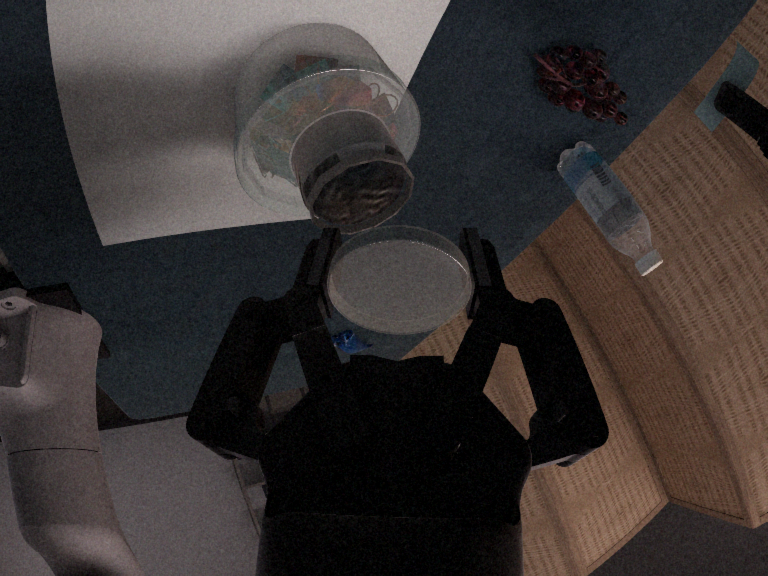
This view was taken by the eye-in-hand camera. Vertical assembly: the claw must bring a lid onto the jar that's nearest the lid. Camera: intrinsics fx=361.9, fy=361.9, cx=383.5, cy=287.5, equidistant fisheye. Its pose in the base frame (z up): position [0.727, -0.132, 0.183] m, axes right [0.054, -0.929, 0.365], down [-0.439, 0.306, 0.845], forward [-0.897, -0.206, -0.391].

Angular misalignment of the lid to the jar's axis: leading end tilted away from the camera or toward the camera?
Away

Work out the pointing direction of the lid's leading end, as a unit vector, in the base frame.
[-0.26, -0.41, -0.87]

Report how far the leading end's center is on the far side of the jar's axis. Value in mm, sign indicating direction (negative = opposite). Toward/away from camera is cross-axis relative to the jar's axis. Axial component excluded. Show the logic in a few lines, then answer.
Leading end at [399, 280], jar at [363, 200]
Gap along the axis ≈ 43.6 mm
Pushed straight on, it lands at [363, 203]
Its miss has a component of 2.8 px away from the camera
Scale that way ≈ 1.26 px/mm
Offset = 2.8 / 1.26 = 2.2 mm
=> 2.2

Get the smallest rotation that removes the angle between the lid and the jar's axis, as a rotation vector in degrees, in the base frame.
[25, -15, 0]

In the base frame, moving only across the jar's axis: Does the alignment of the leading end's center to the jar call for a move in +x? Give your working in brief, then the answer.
Move right ≈ 0.4 mm, along [0.28, -0.96, 0.00]
Move away from the camera ≈ -2.2 mm, along [-0.96, -0.28, 0.00]
x: 0.4 × 0.28 + -2.2 × -0.96 = 2.2 mm
=> Yes

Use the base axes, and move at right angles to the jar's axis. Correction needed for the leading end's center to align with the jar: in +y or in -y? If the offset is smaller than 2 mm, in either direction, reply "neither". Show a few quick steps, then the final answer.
Move right ≈ 0.4 mm, along [0.28, -0.96, 0.00]
Move away from the camera ≈ -2.2 mm, along [-0.96, -0.28, 0.00]
y: 0.4 × -0.96 + -2.2 × -0.28 = 0.2 mm
=> neither

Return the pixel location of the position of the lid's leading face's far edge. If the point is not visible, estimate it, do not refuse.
[409, 321]

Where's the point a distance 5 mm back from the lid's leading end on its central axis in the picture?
[399, 289]

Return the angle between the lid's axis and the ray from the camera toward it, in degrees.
47

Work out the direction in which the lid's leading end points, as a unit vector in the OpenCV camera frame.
[0.05, -0.75, 0.66]

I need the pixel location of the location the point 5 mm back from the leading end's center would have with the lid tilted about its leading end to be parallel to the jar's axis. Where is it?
[404, 290]

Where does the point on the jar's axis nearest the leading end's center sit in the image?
[399, 277]

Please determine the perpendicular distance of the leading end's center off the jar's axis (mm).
2.2
